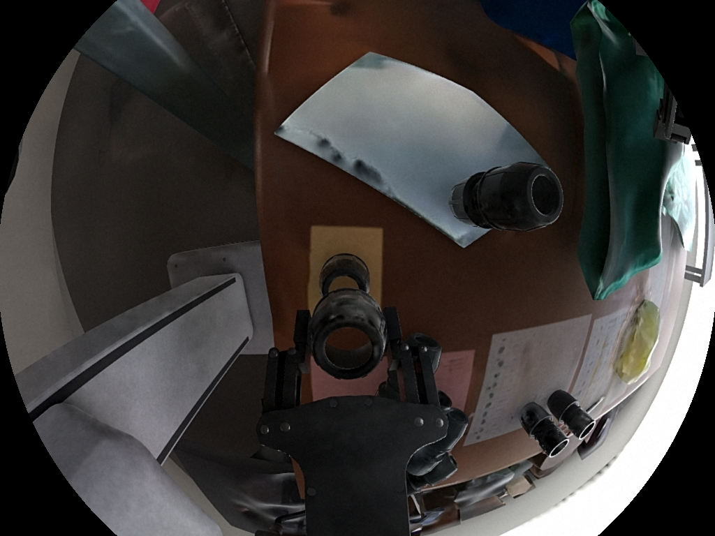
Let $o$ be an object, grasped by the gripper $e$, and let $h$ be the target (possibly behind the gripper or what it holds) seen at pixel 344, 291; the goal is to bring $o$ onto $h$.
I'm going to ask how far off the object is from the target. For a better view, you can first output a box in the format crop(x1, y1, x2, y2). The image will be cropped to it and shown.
crop(270, 230, 440, 400)
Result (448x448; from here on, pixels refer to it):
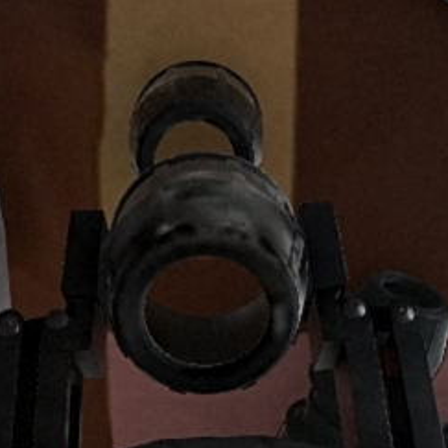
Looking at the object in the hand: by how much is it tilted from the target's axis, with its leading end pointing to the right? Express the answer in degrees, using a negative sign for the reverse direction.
-0.3
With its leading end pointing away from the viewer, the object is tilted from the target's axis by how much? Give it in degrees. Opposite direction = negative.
6.2
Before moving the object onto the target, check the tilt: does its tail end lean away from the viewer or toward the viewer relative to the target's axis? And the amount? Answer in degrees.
6.2° toward
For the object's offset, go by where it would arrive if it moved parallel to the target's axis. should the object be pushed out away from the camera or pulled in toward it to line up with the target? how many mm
pulled in toward the camera, 11.9 mm
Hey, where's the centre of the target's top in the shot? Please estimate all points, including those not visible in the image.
[195, 160]
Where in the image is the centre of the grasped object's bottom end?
[204, 243]
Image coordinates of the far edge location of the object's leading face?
[202, 328]
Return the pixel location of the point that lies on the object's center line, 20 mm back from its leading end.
[205, 270]
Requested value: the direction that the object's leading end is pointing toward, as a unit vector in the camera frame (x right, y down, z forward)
[-0.04, -0.08, 1.00]
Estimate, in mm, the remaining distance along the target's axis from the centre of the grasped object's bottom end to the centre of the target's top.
32.7 mm
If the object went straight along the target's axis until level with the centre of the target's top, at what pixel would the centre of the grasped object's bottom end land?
[204, 199]
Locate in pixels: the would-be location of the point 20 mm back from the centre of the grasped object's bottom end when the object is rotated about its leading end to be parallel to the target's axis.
[204, 279]
